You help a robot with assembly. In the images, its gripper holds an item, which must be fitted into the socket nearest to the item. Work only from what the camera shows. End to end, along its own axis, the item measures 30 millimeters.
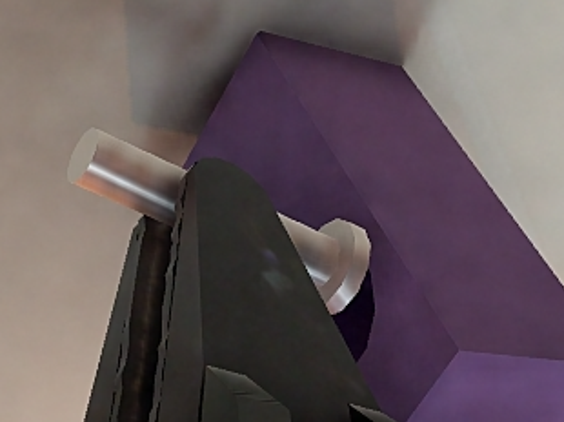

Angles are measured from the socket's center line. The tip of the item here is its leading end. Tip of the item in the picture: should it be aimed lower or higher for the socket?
higher
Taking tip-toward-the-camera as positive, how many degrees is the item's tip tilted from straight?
6 degrees
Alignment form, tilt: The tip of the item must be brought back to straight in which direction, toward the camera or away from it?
The tip must be brought back 6° away from the camera.
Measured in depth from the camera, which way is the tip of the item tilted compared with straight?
Toward the camera
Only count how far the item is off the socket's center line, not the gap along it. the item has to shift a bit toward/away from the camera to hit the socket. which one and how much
away, 8.8 mm
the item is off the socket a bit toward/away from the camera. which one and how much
toward, 8.8 mm
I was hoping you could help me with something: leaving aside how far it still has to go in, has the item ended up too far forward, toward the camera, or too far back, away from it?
forward
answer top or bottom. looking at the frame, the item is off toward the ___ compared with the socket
top
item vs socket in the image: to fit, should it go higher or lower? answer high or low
low
